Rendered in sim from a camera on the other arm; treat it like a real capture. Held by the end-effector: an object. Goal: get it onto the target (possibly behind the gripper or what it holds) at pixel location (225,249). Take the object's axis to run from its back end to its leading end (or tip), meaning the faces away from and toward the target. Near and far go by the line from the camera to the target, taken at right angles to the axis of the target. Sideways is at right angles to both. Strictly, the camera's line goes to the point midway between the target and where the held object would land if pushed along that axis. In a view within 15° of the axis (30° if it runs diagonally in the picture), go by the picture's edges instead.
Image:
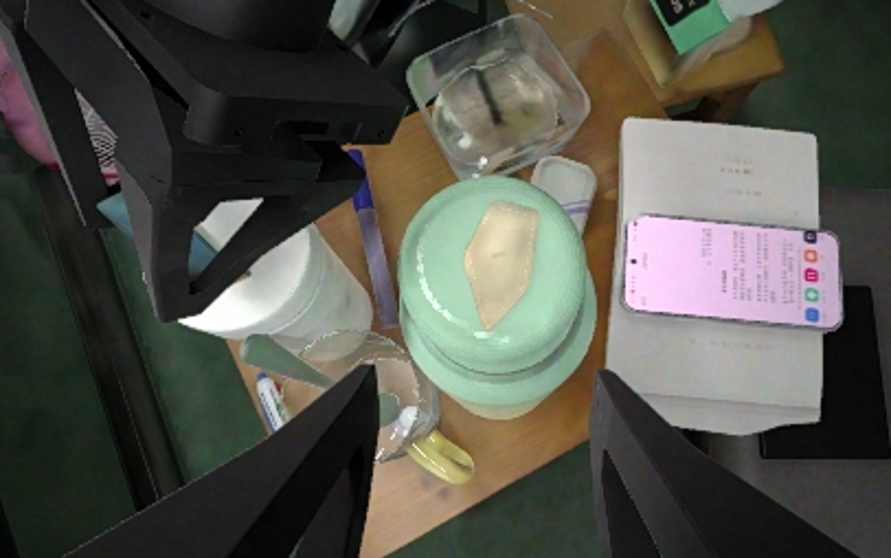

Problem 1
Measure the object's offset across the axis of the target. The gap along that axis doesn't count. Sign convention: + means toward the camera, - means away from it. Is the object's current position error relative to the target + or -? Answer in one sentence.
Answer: The error is +.
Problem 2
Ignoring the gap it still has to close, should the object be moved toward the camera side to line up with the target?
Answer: No
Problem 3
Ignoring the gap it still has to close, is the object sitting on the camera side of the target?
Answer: Yes
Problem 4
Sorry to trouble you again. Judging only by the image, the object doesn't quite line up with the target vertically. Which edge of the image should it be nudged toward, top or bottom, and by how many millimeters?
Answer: Top, 7 mm
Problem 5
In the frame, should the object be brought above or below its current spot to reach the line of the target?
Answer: Above
